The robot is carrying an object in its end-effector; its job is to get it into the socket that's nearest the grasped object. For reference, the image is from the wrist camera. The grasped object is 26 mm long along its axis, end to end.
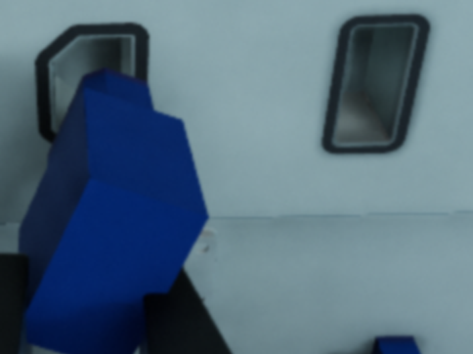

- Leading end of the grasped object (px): [94, 125]
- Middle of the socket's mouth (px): [92, 96]
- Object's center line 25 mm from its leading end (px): [107, 271]
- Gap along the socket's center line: 5.4 mm
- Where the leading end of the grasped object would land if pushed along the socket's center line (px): [91, 97]
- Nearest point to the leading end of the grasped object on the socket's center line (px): [94, 123]
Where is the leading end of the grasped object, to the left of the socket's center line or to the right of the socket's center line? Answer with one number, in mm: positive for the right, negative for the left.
-0.1
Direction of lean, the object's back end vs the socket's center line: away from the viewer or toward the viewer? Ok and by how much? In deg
Toward, 8.0°
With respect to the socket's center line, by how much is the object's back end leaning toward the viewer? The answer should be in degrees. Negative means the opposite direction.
8.0
